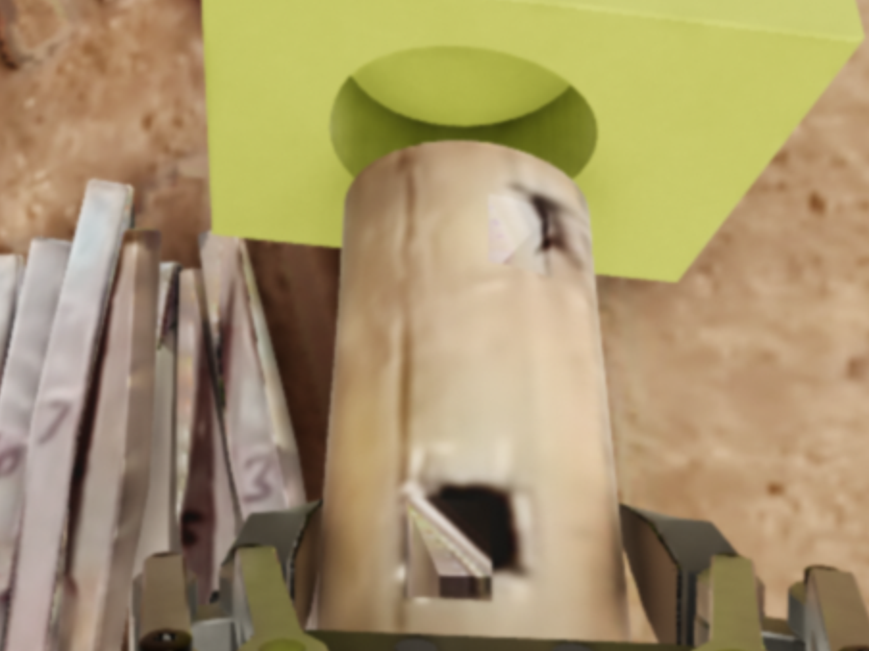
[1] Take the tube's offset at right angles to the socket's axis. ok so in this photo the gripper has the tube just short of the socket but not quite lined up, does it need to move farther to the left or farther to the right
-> farther to the left
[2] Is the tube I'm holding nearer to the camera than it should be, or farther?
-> It's farther than it should be.
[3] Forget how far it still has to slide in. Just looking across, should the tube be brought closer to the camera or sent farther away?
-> closer
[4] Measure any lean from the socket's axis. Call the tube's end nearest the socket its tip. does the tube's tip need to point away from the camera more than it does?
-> no
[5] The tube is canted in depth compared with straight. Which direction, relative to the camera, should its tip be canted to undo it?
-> Toward the camera
